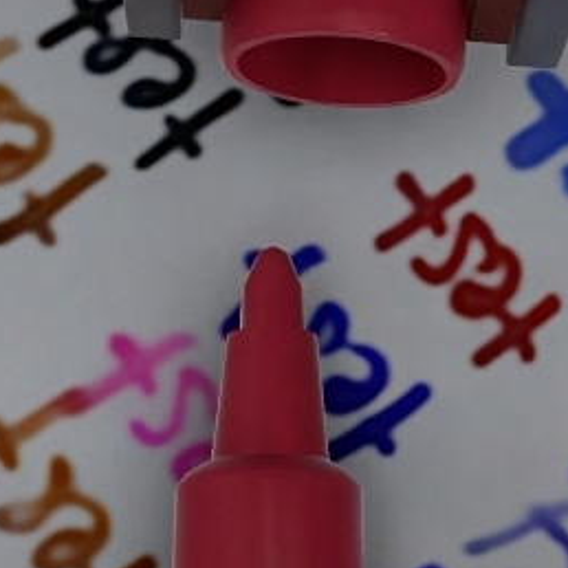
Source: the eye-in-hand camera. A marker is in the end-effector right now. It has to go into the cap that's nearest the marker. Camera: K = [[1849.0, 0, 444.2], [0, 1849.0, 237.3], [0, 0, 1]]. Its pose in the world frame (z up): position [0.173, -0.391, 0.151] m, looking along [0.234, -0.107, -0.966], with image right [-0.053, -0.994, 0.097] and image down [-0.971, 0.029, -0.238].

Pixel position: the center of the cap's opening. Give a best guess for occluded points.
x=341, y=71
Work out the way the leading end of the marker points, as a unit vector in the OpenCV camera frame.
[-0.01, -0.97, 0.24]
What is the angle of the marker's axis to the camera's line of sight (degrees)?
76 degrees
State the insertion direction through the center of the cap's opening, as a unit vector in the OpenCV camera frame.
[0.05, -0.97, 0.24]
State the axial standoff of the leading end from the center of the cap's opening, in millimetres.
8.7 mm
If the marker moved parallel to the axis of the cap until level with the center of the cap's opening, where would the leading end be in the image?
x=281, y=129
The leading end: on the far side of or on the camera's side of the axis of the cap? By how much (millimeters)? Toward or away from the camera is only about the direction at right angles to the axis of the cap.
Far side, 14.2 mm
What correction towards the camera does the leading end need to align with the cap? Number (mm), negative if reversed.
+14.2
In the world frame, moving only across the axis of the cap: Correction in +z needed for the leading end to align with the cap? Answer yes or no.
Yes
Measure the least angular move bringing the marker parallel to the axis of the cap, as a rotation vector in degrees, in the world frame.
[0, -1, -3]
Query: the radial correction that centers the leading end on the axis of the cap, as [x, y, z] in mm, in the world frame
[-0.5, -3.8, 14.2]
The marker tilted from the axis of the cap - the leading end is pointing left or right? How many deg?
Left, 3 degrees
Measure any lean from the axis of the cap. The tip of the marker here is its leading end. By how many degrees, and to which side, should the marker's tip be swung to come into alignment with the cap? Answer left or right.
3 degrees, right
